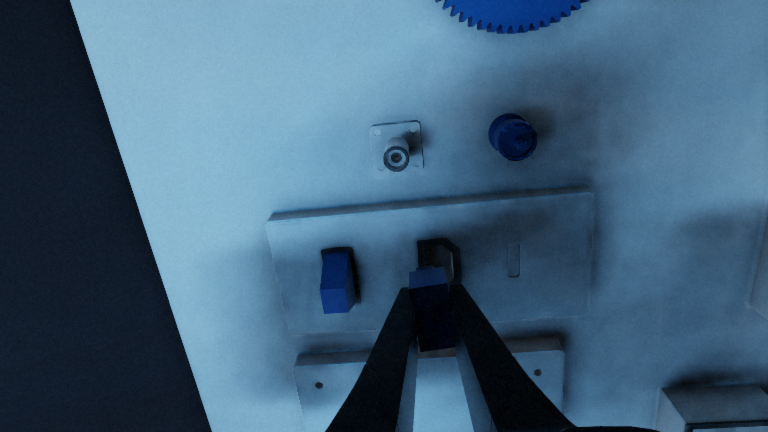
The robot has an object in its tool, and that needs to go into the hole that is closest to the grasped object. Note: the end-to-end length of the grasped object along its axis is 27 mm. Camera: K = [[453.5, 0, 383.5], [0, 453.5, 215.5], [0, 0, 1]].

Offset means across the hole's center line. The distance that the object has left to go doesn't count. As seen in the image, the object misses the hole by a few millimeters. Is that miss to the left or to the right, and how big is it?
To the left, 4.4 mm

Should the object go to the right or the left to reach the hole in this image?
The right

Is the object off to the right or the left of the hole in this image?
The left

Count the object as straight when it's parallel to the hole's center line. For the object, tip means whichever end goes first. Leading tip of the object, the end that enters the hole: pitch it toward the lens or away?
Toward the lens

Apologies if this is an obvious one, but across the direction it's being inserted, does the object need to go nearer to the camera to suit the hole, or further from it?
nearer

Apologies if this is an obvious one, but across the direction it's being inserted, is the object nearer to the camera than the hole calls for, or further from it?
further

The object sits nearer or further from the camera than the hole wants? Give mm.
Further, 4.8 mm.
